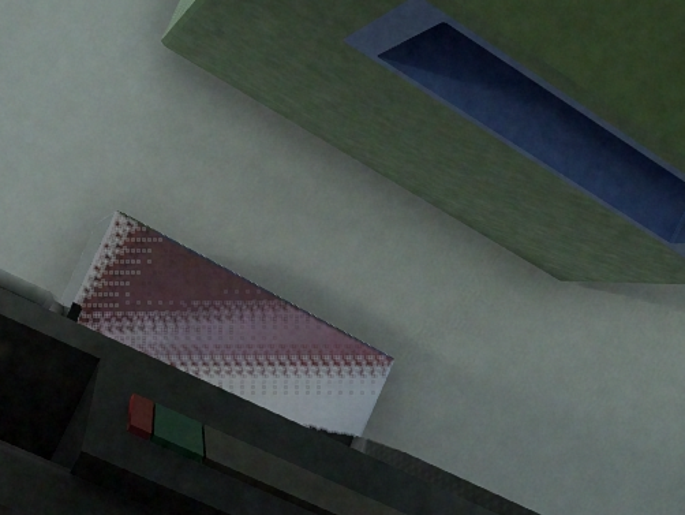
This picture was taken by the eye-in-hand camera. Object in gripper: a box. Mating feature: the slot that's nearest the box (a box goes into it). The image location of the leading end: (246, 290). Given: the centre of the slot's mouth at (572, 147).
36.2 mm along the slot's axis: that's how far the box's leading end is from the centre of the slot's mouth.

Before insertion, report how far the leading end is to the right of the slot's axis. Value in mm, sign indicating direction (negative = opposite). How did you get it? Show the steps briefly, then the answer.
Leading end at (246, 290), slot at (572, 147)
Gap along the axis ≈ 36.2 mm
Pushed straight in, it lands at (333, 111)
Its miss has a component of 228.3 px to the left
Scale that way ≈ 6.14 px/mm
Offset = 228.3 / 6.14 = 37.2 mm
=> -37.2
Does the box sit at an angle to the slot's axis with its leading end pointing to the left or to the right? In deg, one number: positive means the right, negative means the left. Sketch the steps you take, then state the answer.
Leading end at (246, 290)
10 mm back along its center line: (224, 339)
If it were straight, that would be at (223, 339)
The difference has a component of 2.2 px to the right
At about 5.37 px/mm, that's 2.2 / 5.37 = 0.4 mm
Its rear end leans asin(0.4 / 10) = 2° that way, so its leading end points to the left
=> -2
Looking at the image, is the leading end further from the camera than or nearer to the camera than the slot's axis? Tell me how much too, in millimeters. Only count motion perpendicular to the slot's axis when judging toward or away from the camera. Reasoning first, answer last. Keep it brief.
Leading end at (246, 290), slot at (572, 147)
Gap along the axis ≈ 36.2 mm
Pushed straight in, it lands at (333, 111)
Its miss has a component of 58.3 px further from the camera
Scale that way ≈ 2.29 px/mm
Offset = 58.3 / 2.29 = 25.5 mm
=> Further, 25.5 mm
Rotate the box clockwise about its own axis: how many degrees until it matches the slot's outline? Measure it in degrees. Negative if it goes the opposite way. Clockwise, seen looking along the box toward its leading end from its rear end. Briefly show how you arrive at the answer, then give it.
Across its leading end, its midline runs from (106, 215) to (373, 357)
Matched to the slot, that would run from (105, 216) to (374, 357)
So it's rolled about 1° clockwise
=> -1
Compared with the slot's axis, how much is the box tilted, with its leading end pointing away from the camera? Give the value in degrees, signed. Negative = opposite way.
6
